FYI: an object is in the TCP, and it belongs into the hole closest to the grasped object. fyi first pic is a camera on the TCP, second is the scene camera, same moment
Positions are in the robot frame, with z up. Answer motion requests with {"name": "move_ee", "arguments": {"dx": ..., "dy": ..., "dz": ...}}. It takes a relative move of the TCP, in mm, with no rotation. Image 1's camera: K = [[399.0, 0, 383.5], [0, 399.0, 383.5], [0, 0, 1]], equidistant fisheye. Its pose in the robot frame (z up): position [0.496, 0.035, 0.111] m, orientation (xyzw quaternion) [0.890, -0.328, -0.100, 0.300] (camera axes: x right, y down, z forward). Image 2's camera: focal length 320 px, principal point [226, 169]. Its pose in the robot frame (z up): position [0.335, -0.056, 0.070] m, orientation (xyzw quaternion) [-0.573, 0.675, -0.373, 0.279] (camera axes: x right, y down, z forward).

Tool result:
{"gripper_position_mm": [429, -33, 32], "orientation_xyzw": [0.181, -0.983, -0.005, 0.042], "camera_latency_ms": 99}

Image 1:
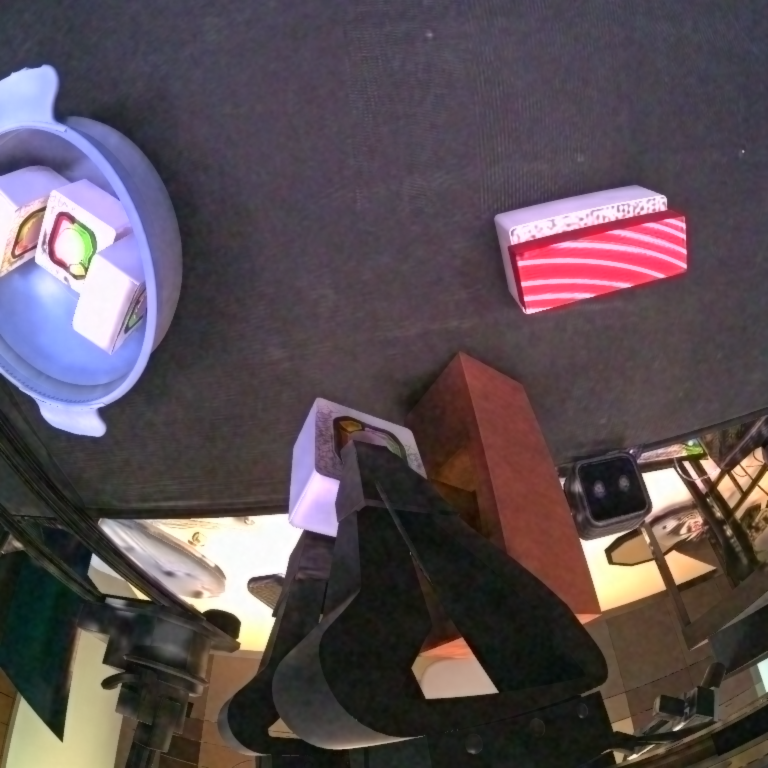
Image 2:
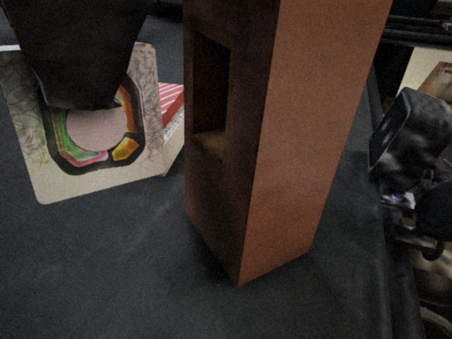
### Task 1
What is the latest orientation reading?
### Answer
[0.181, -0.983, -0.005, 0.042]

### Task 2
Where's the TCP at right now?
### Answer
[429, -33, 32]

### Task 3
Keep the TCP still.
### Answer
{"name": "move_ee", "arguments": {"dx": 0, "dy": 0, "dz": 0}}

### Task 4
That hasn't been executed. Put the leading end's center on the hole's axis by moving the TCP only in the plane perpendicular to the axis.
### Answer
{"name": "move_ee", "arguments": {"dx": -2, "dy": -1, "dz": -1}}
